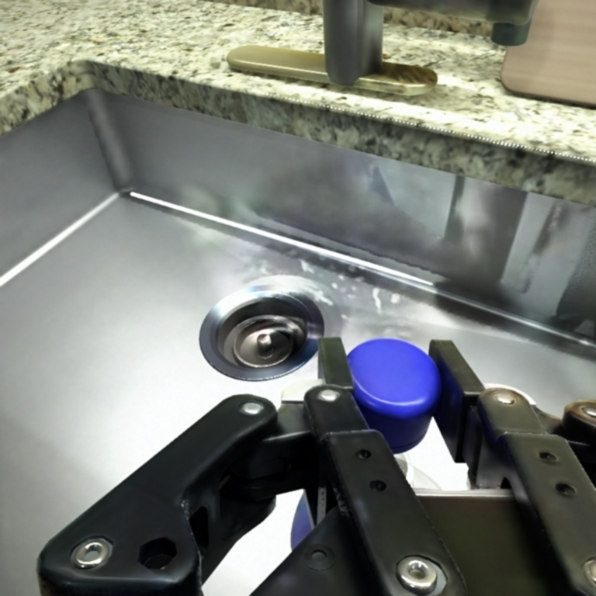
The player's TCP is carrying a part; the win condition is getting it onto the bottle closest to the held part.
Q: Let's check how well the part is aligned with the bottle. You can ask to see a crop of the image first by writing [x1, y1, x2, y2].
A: [280, 330, 500, 550]
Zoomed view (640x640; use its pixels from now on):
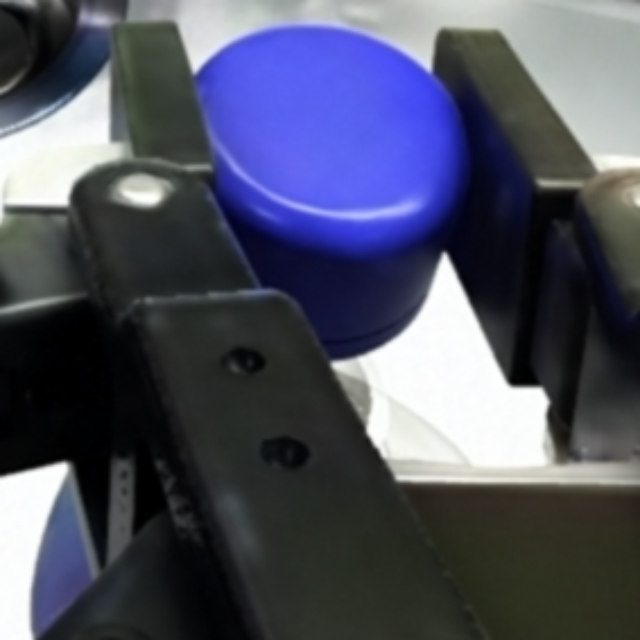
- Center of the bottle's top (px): [284, 396]
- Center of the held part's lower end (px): [297, 244]
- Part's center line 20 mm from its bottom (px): [324, 131]
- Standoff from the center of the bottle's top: 31.7 mm
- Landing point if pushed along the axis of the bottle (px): [287, 376]
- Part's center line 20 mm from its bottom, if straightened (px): [306, 140]
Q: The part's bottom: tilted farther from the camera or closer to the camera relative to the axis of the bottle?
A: Closer
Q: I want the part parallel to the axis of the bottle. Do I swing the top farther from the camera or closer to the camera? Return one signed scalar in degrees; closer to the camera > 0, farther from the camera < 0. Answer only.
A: 4
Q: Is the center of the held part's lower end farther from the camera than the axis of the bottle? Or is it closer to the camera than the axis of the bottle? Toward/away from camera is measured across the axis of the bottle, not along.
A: Farther
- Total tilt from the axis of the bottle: 7 deg
